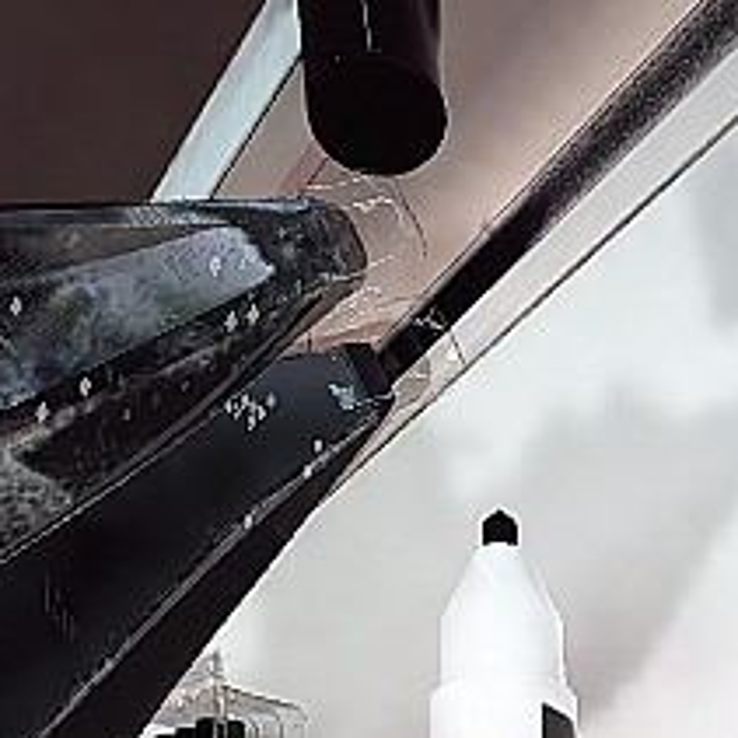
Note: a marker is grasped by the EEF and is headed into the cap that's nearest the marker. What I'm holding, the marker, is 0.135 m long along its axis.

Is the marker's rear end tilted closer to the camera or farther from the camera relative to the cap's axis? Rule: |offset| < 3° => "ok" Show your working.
Leading end at (499, 508)
20 mm back along its center line: (502, 675)
If it were straight, that would be at (519, 674)
The difference has a component of 0.0 px closer to the camera
At about 3.62 px/mm, that's 0.0 / 3.62 = 0.0 mm
Its rear end leans asin(0.0 / 20) = 0° that way
Final answer: ok

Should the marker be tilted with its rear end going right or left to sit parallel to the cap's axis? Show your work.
Leading end at (499, 508)
20 mm back along its center line: (502, 675)
If it were straight, that would be at (519, 674)
The difference has a component of 17.0 px left
At about 9.29 px/mm, that's 17.0 / 9.29 = 1.8 mm
Its rear end leans asin(1.8 / 20) = 5° that way, so its leading end points right
Final answer: right

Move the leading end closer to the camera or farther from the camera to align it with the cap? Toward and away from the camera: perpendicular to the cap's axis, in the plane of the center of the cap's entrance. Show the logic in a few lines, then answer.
Leading end at (499, 508), cap at (377, 119)
Gap along the axis ≈ 41.2 mm
Pushed straight in, it lands at (462, 205)
Its miss has a component of 90.3 px farther from the camera
Scale that way ≈ 7.56 px/mm
Offset = 90.3 / 7.56 = 11.9 mm
Final answer: closer
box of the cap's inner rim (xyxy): [313, 59, 440, 172]
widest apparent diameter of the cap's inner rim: 128 px
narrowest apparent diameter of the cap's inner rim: 110 px
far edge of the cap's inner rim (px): (386, 172)
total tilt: 5°
